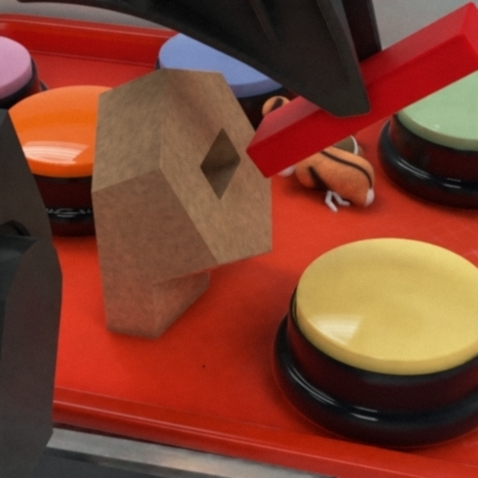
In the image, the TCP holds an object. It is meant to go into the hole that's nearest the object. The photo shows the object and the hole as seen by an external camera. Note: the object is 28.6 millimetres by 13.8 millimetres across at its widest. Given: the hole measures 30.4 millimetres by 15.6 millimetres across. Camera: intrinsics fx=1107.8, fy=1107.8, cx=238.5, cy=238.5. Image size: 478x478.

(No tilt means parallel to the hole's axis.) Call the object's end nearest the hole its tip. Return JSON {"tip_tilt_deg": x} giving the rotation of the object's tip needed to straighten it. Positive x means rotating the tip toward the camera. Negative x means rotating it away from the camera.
{"tip_tilt_deg": 3}

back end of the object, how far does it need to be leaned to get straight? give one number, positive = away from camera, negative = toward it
+3°

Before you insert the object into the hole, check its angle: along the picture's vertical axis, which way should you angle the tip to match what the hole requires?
Up

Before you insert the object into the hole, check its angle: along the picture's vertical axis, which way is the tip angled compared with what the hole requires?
Down

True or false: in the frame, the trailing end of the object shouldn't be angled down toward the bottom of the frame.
False
